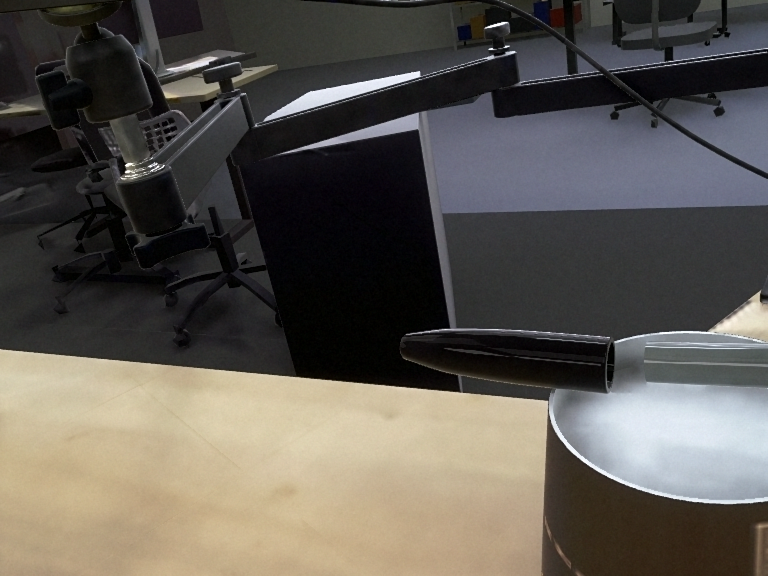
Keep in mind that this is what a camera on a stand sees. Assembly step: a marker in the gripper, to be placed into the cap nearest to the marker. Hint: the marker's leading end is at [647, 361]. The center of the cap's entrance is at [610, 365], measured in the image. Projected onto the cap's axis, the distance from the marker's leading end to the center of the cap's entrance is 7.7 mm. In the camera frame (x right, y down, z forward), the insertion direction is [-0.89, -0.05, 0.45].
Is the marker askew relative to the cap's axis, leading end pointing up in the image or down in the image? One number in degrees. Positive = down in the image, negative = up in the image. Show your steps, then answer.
Leading end at [647, 361]
10 mm back along its center line: [698, 363]
If it were straight, that would be at [698, 366]
The difference has a component of 2.7 px up in the image
At about 4.78 px/mm, that's 2.7 / 4.78 = 0.6 mm
Its rear end leans asin(0.6 / 10) = 3° that way, so its leading end points down in the image
Answer: +3

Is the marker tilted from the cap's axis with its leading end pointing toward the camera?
No

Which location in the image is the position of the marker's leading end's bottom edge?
[647, 382]

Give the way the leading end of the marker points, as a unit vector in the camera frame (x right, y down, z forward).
[-0.87, 0.02, 0.50]

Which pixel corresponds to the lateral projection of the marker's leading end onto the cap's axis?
[647, 368]

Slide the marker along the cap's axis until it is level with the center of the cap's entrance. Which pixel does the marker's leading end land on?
[610, 358]
